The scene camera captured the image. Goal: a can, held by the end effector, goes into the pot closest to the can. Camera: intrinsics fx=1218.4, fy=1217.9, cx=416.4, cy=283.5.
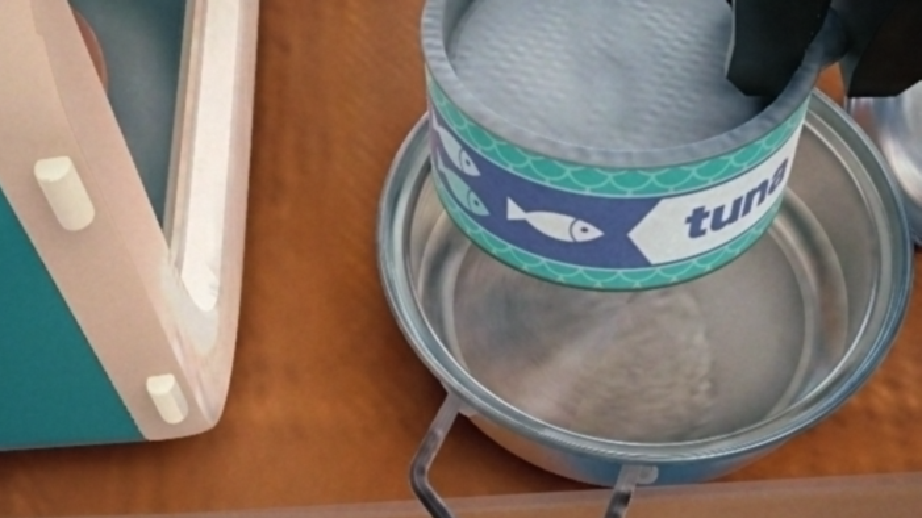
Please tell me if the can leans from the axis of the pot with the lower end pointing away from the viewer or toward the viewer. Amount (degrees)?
6° toward

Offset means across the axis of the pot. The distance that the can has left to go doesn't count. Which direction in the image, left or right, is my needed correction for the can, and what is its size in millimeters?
Right, 8 mm

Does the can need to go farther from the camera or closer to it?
Closer to the camera, by 3 mm.

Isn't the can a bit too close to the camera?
No

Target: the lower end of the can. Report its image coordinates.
[606, 158]

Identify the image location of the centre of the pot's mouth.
[638, 221]

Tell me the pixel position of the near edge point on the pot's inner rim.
[611, 451]

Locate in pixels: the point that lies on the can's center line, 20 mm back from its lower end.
[614, 77]

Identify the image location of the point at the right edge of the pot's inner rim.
[905, 252]

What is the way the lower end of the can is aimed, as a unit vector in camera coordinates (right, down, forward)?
[0.05, 0.62, 0.78]

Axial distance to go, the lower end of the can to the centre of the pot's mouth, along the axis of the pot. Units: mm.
13 mm

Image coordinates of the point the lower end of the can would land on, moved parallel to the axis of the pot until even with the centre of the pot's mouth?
[601, 202]

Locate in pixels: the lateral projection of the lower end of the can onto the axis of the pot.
[645, 177]
